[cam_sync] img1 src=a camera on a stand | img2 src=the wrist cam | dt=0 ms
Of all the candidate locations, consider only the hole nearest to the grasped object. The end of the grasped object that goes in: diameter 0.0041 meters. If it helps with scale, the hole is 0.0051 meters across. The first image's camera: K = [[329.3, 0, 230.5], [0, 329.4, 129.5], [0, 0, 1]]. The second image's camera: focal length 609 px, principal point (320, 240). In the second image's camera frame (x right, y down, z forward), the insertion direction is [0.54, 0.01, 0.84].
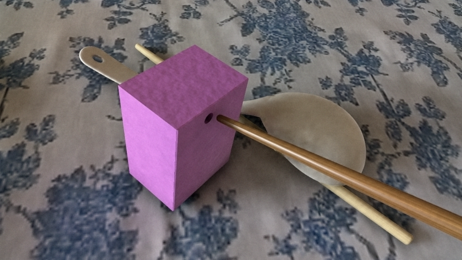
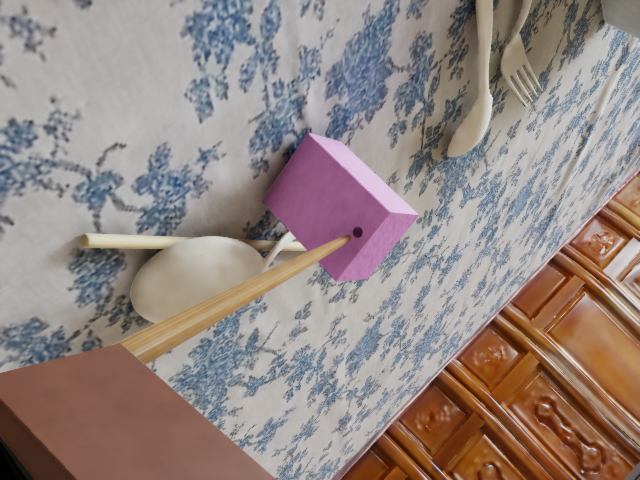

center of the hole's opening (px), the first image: (208, 118)
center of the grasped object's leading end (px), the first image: (218, 117)
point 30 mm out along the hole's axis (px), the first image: (270, 162)
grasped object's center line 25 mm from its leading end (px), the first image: (268, 140)
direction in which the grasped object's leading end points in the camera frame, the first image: [-0.76, -0.36, 0.55]
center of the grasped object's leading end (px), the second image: (348, 237)
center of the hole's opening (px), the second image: (357, 232)
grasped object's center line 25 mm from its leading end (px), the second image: (332, 246)
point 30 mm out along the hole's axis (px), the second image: (322, 231)
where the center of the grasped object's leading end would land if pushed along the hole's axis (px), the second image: (350, 237)
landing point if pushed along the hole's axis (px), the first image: (215, 115)

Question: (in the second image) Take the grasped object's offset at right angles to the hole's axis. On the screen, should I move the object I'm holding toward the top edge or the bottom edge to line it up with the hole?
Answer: top

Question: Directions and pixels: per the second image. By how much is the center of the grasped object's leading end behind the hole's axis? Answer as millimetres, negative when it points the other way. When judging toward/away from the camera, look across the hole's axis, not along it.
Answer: +4

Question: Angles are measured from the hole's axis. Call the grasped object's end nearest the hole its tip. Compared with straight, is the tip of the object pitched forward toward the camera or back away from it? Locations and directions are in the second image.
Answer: The tip is pitched back away from the camera.

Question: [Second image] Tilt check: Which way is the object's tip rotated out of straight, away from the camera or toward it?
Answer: The tip is rotated 14° away from the camera.

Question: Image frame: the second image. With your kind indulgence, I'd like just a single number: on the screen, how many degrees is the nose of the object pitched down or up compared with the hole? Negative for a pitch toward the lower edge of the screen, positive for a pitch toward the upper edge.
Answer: +9°

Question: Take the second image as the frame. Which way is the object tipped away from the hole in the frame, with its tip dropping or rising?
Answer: rising

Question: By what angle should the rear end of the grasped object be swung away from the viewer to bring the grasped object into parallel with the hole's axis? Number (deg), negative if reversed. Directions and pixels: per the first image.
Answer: +14

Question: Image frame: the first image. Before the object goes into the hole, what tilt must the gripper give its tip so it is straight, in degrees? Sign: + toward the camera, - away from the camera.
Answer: +14°

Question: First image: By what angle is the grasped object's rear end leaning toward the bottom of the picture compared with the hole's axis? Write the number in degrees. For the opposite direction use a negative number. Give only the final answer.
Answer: -8

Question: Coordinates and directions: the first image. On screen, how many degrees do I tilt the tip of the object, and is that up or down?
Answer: 8°, up
